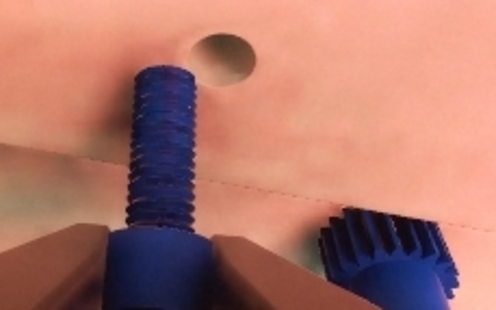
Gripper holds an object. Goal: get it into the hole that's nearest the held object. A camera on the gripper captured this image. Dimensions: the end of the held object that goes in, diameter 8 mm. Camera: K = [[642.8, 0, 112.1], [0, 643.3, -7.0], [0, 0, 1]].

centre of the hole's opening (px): [221, 62]
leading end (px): [165, 79]
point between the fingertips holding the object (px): [167, 259]
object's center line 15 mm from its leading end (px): [161, 196]
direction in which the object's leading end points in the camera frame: [0.08, -0.83, 0.55]
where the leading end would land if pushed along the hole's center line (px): [165, 62]
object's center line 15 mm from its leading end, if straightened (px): [166, 166]
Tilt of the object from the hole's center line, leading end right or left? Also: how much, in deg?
3.9° right
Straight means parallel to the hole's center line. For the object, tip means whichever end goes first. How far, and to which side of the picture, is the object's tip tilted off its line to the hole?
3.9° to the right
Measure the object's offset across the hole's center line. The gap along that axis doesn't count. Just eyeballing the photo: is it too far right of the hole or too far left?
It's too far left.
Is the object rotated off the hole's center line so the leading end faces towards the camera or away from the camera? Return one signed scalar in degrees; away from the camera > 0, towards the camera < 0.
-24.7
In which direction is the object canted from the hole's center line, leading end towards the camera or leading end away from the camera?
towards
